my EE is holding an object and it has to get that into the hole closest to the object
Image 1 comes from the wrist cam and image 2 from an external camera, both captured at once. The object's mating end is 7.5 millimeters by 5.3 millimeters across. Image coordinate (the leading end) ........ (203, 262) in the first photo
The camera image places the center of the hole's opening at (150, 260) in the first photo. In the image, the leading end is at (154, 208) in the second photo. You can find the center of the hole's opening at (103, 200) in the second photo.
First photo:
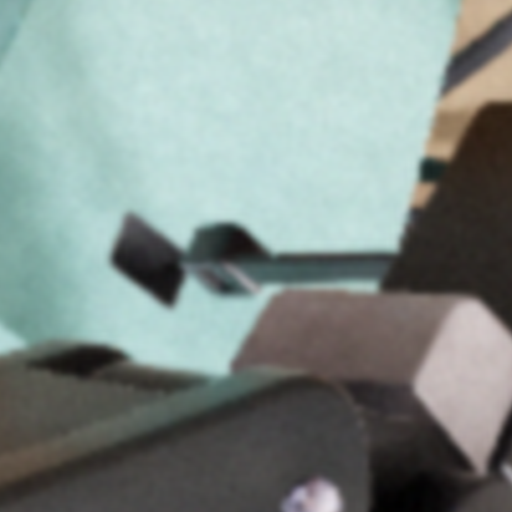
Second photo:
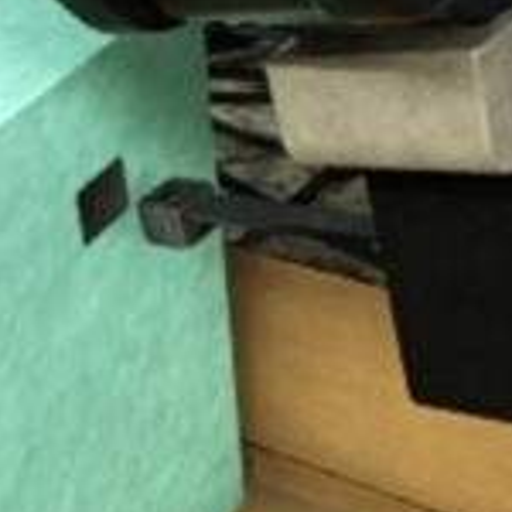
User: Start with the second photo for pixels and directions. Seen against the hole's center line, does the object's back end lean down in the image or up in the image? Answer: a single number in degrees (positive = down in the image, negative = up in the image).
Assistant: -4
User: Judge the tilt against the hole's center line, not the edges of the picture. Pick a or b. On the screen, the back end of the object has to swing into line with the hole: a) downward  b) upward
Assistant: a
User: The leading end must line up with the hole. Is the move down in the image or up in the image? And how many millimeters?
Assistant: 1 mm down
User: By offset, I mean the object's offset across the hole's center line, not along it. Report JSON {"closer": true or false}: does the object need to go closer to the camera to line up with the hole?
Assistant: {"closer": false}
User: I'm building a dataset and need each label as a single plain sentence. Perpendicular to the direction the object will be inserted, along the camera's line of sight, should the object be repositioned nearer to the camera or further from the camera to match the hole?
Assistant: It should be repositioned further from the camera.
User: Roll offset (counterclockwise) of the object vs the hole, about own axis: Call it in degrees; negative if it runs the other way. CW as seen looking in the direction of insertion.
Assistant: 1
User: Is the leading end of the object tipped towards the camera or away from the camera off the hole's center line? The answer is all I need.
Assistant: away
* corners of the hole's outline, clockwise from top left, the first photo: (130, 211), (190, 257), (171, 308), (109, 263)
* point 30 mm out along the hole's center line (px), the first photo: (343, 189)
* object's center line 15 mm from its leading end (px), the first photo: (305, 263)
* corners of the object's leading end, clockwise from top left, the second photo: (127, 204), (169, 173), (180, 211), (140, 243)
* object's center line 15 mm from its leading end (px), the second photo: (258, 222)
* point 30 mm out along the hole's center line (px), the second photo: (337, 254)
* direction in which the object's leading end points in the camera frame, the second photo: [-0.73, -0.14, 0.67]
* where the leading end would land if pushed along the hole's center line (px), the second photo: (95, 194)
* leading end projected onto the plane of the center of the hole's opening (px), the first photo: (155, 278)
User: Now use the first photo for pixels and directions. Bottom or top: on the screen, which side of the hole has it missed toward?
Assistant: bottom
